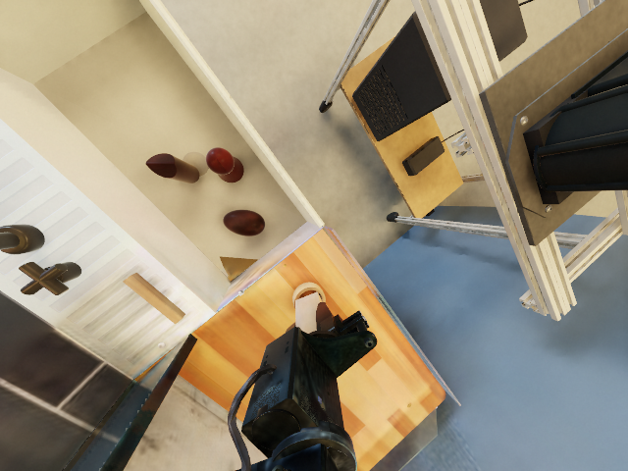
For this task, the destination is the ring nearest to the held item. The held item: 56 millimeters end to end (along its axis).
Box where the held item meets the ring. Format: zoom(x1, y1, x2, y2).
zoom(250, 250, 350, 350)
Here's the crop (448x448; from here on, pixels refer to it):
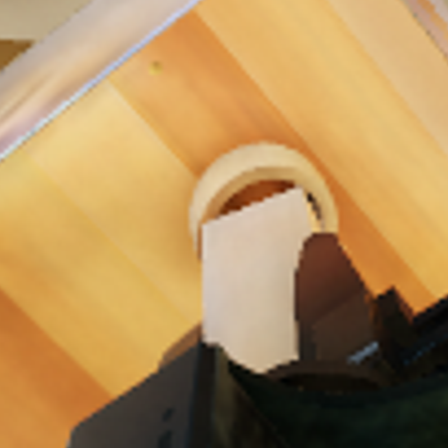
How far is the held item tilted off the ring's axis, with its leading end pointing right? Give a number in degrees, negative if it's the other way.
+8
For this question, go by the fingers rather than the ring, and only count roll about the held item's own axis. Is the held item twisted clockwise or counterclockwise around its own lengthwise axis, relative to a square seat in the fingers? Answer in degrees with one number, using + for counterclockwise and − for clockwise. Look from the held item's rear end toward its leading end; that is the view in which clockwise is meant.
-15
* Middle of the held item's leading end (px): (271, 248)
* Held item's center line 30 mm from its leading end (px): (283, 331)
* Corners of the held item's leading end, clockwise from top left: (200, 223), (301, 184), (338, 271), (242, 309)
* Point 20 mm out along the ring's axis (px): (284, 273)
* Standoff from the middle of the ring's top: 7.5 mm
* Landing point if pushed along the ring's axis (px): (265, 233)
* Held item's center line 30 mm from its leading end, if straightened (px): (297, 316)
